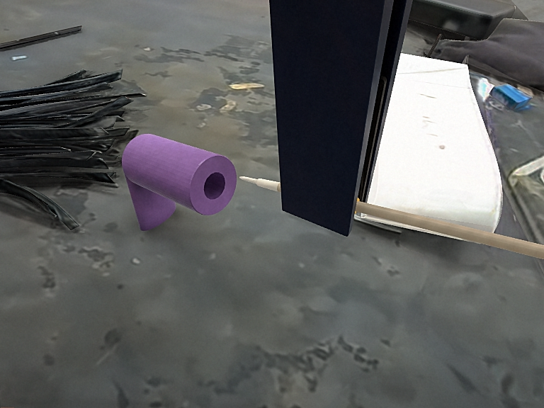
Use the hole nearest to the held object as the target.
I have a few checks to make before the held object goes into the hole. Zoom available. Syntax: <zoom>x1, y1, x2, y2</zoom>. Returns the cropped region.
<zoom>170, 130, 290, 250</zoom>
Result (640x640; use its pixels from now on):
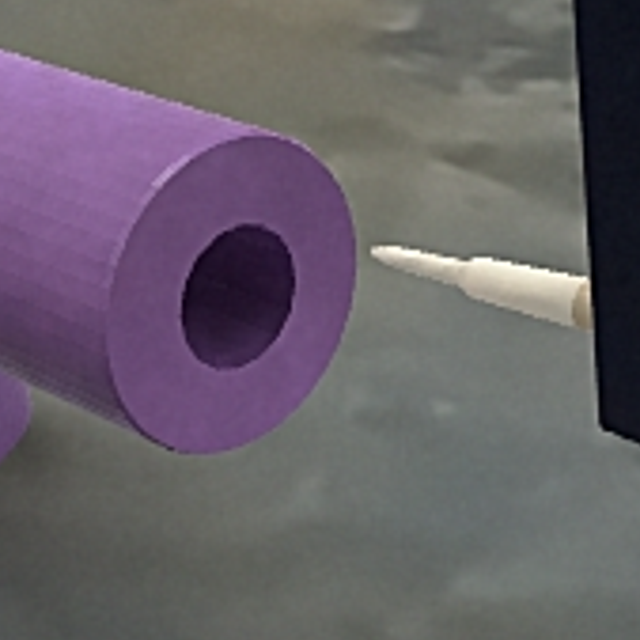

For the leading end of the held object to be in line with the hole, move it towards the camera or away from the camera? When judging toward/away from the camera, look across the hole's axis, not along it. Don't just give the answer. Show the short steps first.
Leading end at (373,251), hole at (239,297)
Gap along the axis ≈ 6.0 mm
Pushed straight in, it lands at (320,233)
Its miss has a component of 54.5 px away from the camera
Scale that way ≈ 8.75 px/mm
Offset = 54.5 / 8.75 = 6.2 mm
Answer: Towards

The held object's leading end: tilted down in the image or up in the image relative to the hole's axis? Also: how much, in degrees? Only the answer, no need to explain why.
Down, 4 degrees

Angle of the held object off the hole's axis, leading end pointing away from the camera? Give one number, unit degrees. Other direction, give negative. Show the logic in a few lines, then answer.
Leading end at (373,251)
10 mm back along its center line: (475,277)
If it were straight, that would be at (466,283)
The difference has a component of 7.3 px away from the camera
At about 8.09 px/mm, that's 7.3 / 8.09 = 0.9 mm
Its back end leans asin(0.9 / 10) = 5° that way, so its leading end points towards the camera
Answer: -5

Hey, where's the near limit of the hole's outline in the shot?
(186,279)

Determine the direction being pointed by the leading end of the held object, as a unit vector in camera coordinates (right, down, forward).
[-0.84, -0.23, 0.50]

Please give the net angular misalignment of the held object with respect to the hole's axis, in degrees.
7 degrees
